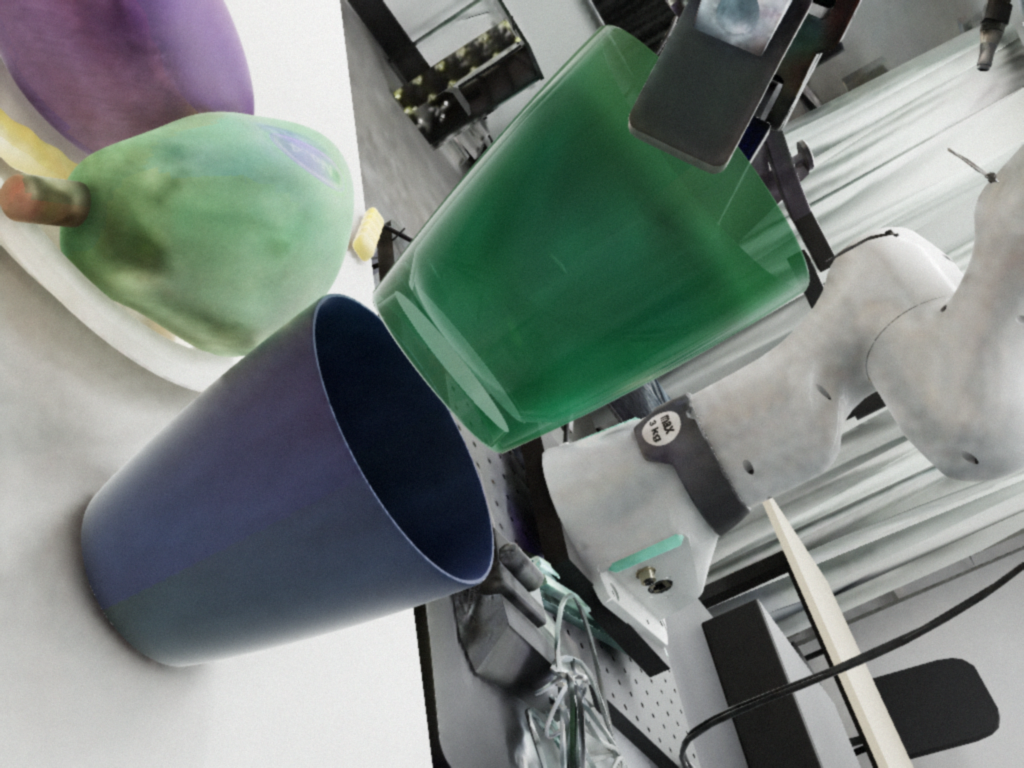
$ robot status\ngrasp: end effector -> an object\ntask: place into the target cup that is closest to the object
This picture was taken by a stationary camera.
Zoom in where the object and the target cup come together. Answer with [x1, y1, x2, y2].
[100, 148, 720, 768]
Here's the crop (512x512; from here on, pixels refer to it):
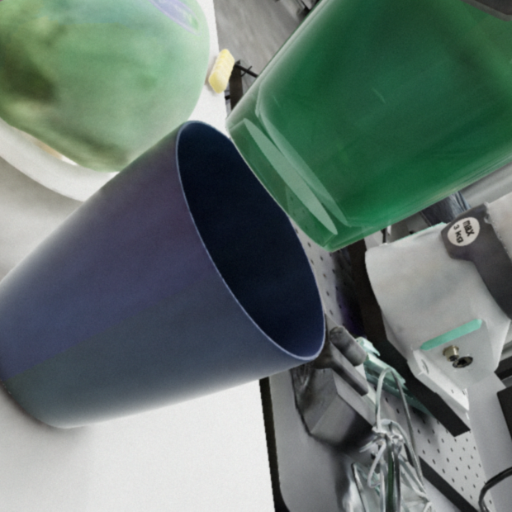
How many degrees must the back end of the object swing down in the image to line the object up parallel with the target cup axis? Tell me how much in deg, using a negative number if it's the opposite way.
10.1
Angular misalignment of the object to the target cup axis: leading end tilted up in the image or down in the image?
down
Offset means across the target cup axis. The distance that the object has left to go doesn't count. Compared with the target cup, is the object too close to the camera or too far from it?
Too far
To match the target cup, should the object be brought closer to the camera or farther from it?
Closer
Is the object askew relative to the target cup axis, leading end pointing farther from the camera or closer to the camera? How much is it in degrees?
10.0° closer
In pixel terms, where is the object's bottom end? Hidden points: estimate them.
(277, 186)
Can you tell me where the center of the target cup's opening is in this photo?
(254, 237)
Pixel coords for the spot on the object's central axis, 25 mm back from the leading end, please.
(343, 134)
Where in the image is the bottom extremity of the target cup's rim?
(315, 350)
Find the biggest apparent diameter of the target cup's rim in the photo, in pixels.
258
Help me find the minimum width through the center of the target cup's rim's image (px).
91
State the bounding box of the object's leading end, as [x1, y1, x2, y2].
[222, 119, 331, 254]
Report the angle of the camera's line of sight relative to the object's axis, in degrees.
83.0
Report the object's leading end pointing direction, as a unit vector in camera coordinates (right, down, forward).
[-0.78, 0.62, 0.07]
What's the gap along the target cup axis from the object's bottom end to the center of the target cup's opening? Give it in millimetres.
11.6 mm
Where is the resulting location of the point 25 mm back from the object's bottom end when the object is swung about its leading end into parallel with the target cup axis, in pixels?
(349, 147)
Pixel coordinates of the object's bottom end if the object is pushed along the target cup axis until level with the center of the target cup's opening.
(245, 204)
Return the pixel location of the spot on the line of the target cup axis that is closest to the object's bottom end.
(287, 220)
